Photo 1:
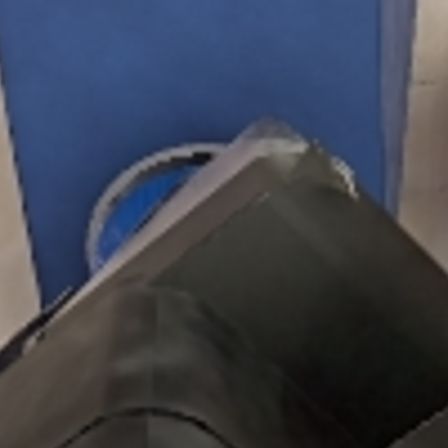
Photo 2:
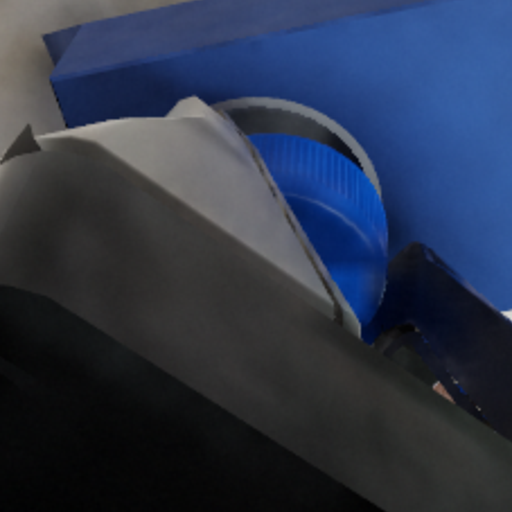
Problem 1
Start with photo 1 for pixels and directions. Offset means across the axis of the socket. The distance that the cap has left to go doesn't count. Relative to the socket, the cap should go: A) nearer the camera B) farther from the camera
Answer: B
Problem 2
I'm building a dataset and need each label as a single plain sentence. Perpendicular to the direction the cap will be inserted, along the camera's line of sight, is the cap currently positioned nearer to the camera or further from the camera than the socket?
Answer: It is positioned nearer to the camera.
